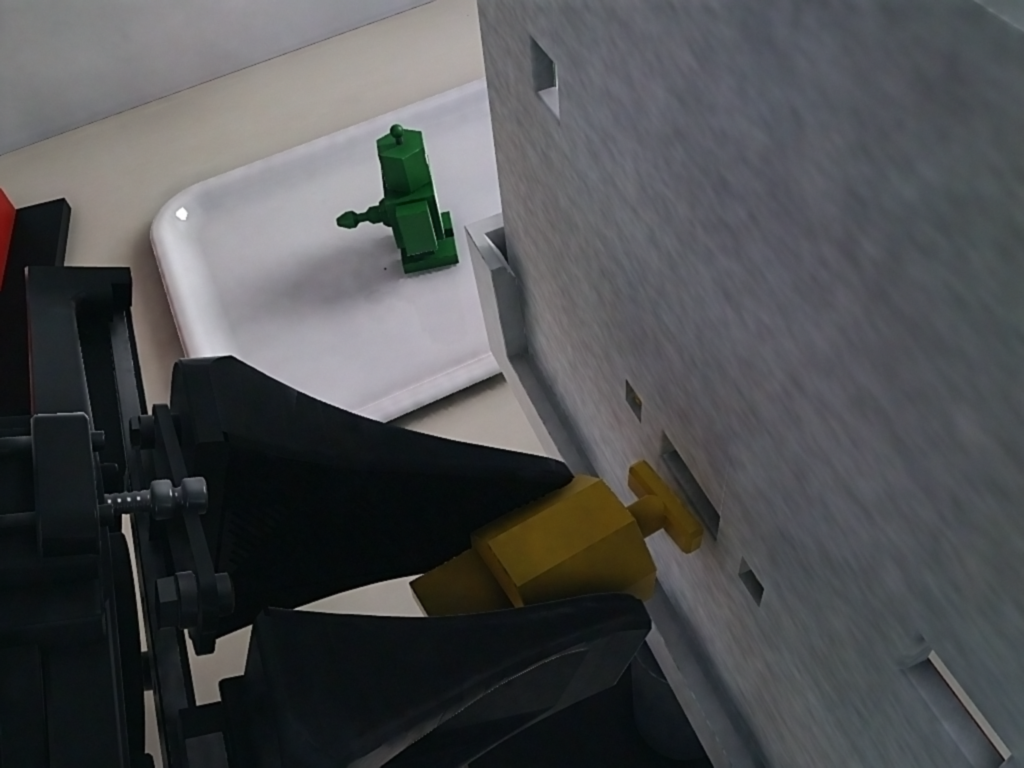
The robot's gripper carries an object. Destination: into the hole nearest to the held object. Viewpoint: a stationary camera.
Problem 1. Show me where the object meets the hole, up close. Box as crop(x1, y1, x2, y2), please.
crop(430, 290, 830, 690)
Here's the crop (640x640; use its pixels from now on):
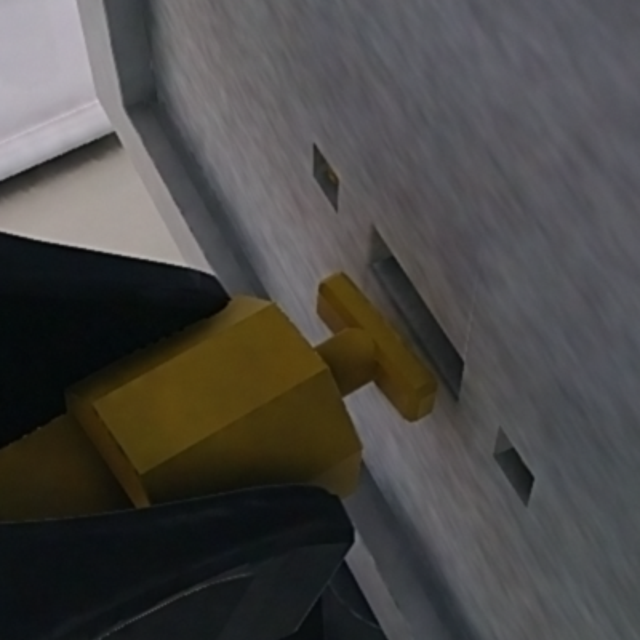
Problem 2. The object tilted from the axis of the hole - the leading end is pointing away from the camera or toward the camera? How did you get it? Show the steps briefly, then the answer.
If it were straight, the object would be seen about 73° from end-on
It's seen about 67° from end-on
Its tail end leans 73 - 67 = 6° toward the camera, so its leading end points away from the camera
Final answer: away
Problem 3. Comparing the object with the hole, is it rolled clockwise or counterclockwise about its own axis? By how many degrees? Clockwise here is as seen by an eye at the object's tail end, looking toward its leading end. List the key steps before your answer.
Across its leading end, its midline runs from [340, 280] to [441, 397]
Matched to the hole, that would run from [340, 281] to [441, 396]
So it's rolled about 1° clockwise
Final answer: 1° clockwise
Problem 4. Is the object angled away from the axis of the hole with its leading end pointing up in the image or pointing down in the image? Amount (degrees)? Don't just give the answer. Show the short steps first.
Leading end at [389, 337]
30 mm back along its center line: [183, 456]
If it were straight, that would be at [164, 427]
The difference has a component of 32.9 px down in the image
At about 8.64 px/mm, that's 32.9 / 8.64 = 3.8 mm
Its tail end leans asin(3.8 / 30) = 7° that way, so its leading end points up in the image
Final answer: 7° up
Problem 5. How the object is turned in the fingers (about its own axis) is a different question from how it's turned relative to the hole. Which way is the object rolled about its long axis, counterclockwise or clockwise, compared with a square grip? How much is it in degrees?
1° clockwise
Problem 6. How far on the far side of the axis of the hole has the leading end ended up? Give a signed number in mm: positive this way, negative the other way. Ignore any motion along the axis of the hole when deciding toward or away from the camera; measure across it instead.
3.3
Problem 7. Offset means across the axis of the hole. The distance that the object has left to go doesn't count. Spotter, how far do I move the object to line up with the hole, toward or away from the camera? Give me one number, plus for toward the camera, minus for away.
+3.3 mm
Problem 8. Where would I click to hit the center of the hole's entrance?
[411, 310]
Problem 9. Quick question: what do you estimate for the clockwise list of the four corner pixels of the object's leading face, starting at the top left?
[342, 264], [444, 381], [438, 411], [339, 296]
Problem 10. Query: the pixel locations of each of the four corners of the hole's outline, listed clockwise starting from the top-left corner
[371, 224], [460, 360], [454, 399], [368, 266]
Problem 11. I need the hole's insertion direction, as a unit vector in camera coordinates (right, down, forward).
[0.92, -0.34, 0.18]
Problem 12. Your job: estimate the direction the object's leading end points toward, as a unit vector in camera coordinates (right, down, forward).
[0.86, -0.43, 0.30]
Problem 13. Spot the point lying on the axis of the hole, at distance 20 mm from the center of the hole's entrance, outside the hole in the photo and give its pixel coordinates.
[261, 370]
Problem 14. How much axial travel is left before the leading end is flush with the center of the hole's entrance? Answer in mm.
2.9 mm
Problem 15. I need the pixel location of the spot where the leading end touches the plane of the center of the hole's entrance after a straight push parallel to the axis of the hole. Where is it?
[410, 328]
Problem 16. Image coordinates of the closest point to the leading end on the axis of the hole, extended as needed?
[390, 318]
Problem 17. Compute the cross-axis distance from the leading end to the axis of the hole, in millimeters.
3.9
